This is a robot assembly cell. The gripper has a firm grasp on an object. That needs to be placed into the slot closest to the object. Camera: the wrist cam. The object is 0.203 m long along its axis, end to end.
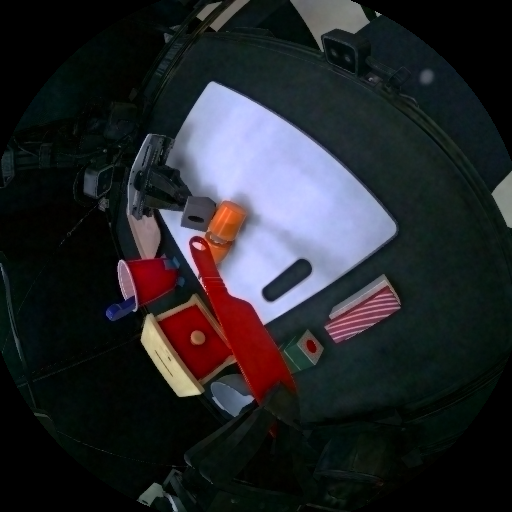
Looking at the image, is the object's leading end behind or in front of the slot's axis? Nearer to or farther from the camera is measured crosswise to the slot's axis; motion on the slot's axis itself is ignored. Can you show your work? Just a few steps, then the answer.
Leading end at [195, 237], slot at [196, 219]
Gap along the axis ≈ 47.6 mm
Pushed straight in, it lands at [195, 217]
Its miss has a component of 2.2 px toward the viewer
Scale that way ≈ 0.65 px/mm
Offset = 2.2 / 0.65 = 3.4 mm
=> In front
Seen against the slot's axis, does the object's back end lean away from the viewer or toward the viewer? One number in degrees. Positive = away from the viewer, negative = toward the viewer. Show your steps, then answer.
Leading end at [195, 237]
50 mm back along its center line: [209, 269]
If it were straight, that would be at [196, 269]
The difference has a component of 2.2 px away from the viewer
At about 0.75 px/mm, that's 2.2 / 0.75 = 2.9 mm
Its back end leans asin(2.9 / 50) = 3° that way, so its leading end points toward the viewer
=> 3
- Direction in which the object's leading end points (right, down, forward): [-0.48, -0.67, 0.57]
